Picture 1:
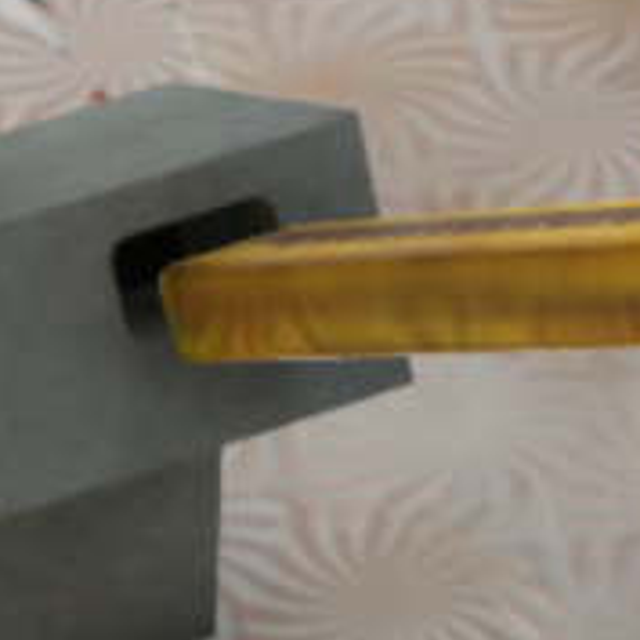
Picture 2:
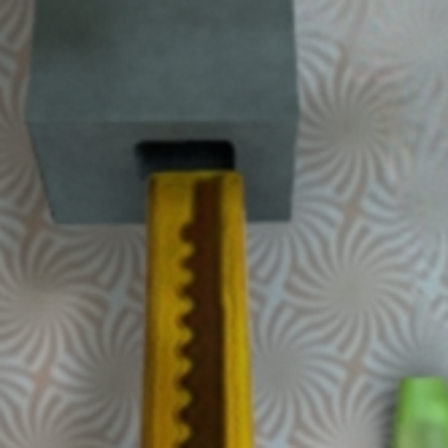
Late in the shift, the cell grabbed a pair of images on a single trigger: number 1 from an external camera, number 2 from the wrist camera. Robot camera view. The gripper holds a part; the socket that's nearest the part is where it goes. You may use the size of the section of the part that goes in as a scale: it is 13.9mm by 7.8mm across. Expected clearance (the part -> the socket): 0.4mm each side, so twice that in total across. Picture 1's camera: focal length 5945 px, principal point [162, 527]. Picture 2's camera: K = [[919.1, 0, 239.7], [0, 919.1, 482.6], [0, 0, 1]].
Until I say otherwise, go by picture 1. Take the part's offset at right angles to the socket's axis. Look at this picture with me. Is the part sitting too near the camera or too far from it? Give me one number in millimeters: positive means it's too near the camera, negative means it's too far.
-2.3 mm
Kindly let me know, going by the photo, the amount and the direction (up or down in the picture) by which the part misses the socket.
Down, 1.2 mm
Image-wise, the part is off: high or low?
Low
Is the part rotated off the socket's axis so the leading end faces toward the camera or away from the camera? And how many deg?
Away, 3°
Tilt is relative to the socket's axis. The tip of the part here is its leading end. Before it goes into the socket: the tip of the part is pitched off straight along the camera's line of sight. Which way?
Away from the lens
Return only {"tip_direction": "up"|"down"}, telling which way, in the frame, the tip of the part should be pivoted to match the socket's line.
{"tip_direction": "up"}
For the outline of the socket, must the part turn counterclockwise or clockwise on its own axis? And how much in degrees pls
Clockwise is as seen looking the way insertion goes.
0°
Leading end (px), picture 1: [240, 294]
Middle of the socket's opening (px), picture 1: [201, 269]
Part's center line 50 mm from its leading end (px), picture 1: [536, 278]
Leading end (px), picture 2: [195, 188]
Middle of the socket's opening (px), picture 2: [185, 161]
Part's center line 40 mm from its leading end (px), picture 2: [197, 410]
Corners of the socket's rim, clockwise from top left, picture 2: [132, 141], [234, 140], [234, 181], [138, 182]
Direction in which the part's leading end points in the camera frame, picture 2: [-0.03, -0.86, 0.50]
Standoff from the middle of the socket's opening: 3.0 mm
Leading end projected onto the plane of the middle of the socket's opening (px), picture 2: [195, 171]
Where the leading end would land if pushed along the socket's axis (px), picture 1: [223, 290]
